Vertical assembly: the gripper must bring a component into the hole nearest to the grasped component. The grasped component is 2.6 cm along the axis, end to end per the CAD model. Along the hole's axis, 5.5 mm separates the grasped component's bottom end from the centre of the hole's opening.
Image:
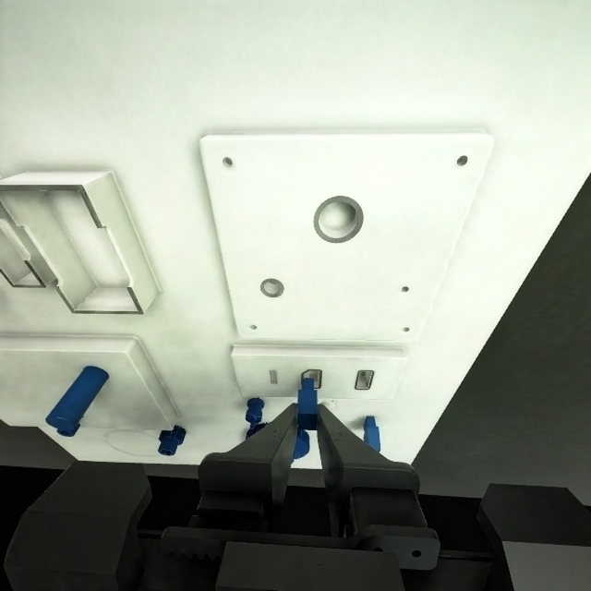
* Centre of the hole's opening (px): (311, 379)
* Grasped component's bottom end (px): (308, 384)
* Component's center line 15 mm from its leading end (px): (307, 405)
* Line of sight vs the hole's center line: 55.2°
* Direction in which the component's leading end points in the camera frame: [0.05, -0.63, 0.77]
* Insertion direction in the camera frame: [0.03, -0.62, 0.79]
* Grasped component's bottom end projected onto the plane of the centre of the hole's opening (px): (308, 378)

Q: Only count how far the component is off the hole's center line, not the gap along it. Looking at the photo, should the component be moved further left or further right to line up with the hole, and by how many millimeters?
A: Further right, 2.4 mm

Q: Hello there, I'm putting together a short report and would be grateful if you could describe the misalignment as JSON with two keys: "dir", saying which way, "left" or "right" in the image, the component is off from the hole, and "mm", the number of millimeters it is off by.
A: {"dir": "left", "mm": 2.4}

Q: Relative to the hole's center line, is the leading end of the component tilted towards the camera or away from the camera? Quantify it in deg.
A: 1.2° towards
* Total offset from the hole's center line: 2.8 mm
